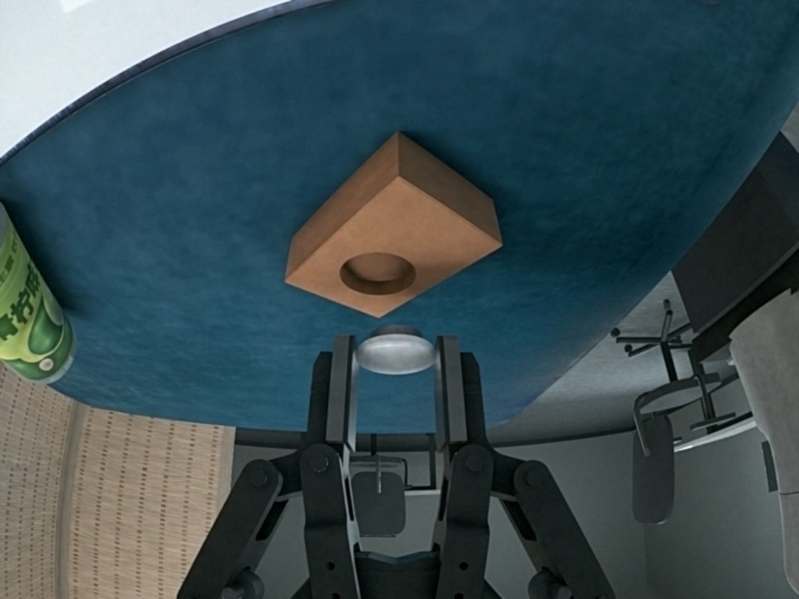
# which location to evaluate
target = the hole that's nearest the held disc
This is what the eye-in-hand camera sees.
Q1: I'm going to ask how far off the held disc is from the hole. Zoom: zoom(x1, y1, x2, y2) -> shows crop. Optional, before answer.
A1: zoom(320, 220, 500, 400)
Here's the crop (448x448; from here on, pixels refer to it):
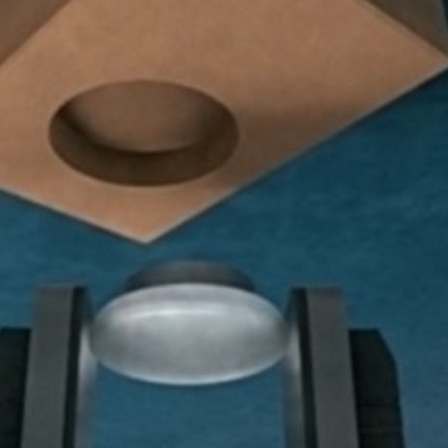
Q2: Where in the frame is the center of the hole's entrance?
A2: (143, 137)
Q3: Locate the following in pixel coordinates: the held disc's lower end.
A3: (188, 291)
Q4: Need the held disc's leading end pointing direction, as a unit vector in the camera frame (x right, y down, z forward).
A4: [-0.01, -0.86, 0.51]
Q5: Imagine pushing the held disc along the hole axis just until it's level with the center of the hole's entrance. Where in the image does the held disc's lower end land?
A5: (187, 144)
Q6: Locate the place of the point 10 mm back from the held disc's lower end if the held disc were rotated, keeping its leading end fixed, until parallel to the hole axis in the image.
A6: (189, 356)
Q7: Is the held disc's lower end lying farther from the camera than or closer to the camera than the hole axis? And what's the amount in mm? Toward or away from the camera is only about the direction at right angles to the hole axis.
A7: 1.9 mm farther
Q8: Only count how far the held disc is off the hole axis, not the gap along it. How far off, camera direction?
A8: 1.9 mm too far from the camera.
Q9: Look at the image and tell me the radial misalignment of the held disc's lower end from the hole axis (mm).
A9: 7.0
